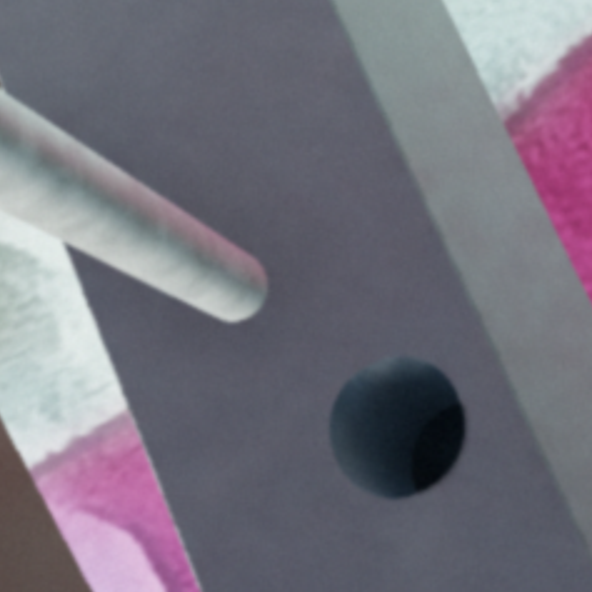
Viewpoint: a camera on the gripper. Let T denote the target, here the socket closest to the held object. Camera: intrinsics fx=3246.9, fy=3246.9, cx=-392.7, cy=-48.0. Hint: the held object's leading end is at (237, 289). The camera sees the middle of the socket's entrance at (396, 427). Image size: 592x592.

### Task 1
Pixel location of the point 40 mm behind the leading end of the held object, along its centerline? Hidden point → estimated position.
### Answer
(33, 171)
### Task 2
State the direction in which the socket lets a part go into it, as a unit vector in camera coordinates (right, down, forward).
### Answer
[0.59, 0.30, 0.75]
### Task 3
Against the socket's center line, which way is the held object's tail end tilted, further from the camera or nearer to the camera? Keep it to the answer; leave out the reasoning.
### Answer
Nearer
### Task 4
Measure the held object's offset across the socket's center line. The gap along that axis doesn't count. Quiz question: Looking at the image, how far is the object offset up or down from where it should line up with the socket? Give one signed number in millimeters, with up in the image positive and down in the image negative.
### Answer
+3.7 mm
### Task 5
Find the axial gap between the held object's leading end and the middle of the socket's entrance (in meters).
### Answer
0.0318 m
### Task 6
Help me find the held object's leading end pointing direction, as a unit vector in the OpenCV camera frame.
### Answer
[0.45, 0.25, 0.85]
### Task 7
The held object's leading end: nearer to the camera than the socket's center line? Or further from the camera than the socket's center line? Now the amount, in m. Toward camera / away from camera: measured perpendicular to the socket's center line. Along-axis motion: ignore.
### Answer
Nearer, 0.0007 m
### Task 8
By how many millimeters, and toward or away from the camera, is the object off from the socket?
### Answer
0.7 mm toward the camera.
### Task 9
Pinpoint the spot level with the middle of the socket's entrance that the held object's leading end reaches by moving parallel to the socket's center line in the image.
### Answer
(426, 386)
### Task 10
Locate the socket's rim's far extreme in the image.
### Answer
(336, 397)
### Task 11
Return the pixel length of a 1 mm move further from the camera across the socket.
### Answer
12.6
